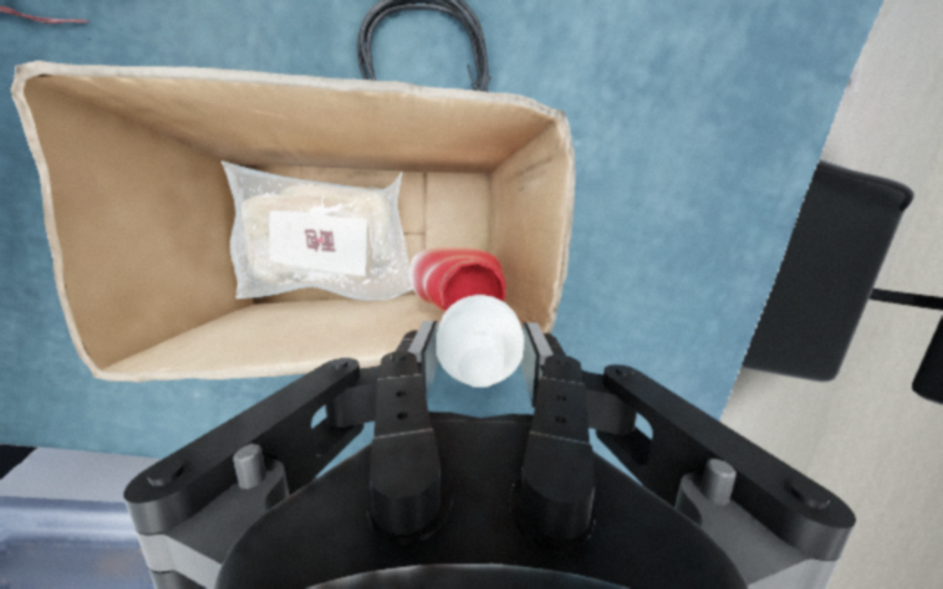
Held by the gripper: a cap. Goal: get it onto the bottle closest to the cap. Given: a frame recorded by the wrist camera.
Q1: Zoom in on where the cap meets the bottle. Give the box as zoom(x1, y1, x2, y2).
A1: zoom(380, 250, 580, 450)
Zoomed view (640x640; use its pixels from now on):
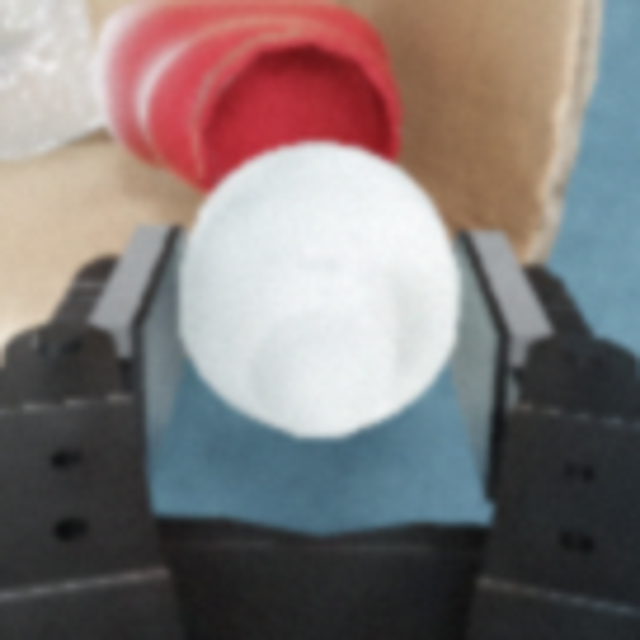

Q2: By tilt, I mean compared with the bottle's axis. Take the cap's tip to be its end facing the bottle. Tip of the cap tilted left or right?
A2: Right

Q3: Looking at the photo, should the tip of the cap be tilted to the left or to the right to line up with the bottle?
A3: To the left.

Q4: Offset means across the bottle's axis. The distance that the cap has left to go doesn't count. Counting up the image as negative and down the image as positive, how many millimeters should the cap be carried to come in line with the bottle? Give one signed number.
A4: -17.9 mm

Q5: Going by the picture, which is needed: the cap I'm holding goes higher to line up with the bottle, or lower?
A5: higher

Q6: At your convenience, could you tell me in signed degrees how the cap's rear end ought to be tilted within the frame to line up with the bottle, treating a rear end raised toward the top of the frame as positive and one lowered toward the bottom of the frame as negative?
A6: +4°

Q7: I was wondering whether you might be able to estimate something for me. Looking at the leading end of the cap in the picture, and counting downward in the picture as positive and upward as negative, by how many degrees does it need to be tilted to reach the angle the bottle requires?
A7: +4°

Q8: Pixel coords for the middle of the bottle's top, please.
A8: [299, 140]

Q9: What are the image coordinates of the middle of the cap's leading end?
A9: [318, 269]

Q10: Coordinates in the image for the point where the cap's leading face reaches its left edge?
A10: [187, 266]

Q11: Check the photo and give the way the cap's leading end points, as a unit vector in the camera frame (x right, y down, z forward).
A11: [0.02, -0.25, 0.97]

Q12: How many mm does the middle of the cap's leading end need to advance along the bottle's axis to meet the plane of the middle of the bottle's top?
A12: Unclear from nearly end-on: about 0 to 18 mm. A side view would help.

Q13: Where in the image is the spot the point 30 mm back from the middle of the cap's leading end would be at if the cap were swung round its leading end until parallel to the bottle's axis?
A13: [361, 338]

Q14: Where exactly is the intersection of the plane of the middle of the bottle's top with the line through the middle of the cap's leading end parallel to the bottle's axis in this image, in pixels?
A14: [301, 241]

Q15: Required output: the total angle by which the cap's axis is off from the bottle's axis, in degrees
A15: 11°
